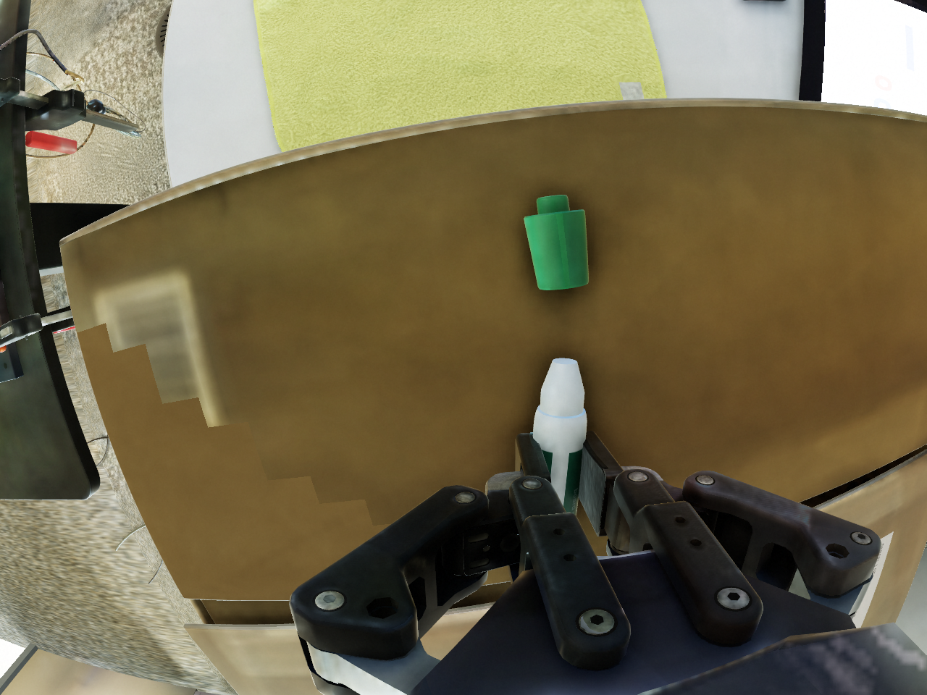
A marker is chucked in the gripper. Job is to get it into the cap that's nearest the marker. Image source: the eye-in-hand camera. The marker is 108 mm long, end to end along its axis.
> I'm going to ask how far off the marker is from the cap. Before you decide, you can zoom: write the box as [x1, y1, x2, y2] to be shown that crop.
[430, 190, 710, 470]
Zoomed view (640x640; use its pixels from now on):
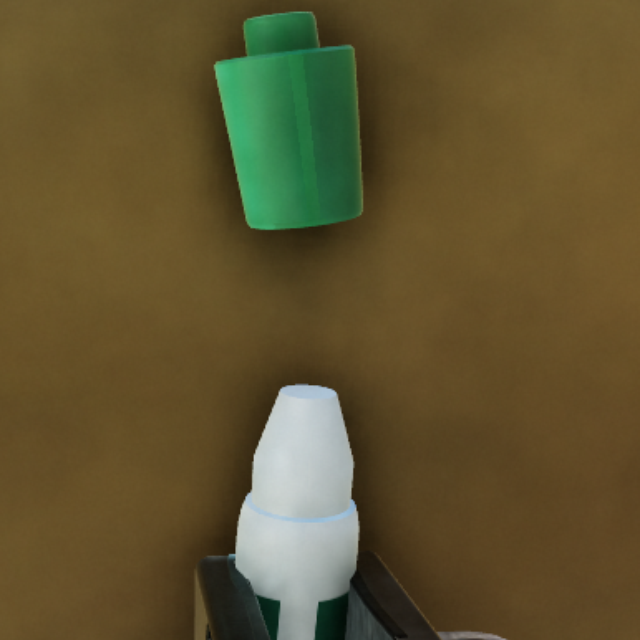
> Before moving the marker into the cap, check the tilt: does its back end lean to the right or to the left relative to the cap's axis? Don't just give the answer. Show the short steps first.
Leading end at (308, 391)
30 mm back along its center line: (293, 586)
If it were straight, that would be at (325, 583)
The difference has a component of 31.7 px to the left
At about 6.68 px/mm, that's 31.7 / 6.68 = 4.7 mm
Its back end leans asin(4.7 / 30) = 9° that way, so its leading end points to the right
=> left
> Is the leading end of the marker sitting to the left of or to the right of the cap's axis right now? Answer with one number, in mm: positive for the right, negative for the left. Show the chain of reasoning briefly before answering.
Leading end at (308, 391), cap at (305, 219)
Gap along the axis ≈ 24.0 mm
Pushed straight in, it lands at (289, 223)
Its miss has a component of 15.9 px to the left
Scale that way ≈ 7.27 px/mm
Offset = 15.9 / 7.27 = 2.2 mm
=> -2.2
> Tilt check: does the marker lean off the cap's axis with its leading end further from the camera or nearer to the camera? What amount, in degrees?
further, 2°
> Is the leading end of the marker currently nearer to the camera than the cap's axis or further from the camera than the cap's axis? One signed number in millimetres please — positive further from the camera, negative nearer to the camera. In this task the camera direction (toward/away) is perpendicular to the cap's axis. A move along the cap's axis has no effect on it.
-2.4
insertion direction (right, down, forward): [-0.15, -0.96, -0.23]
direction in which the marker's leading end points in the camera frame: [0.01, -0.97, -0.23]
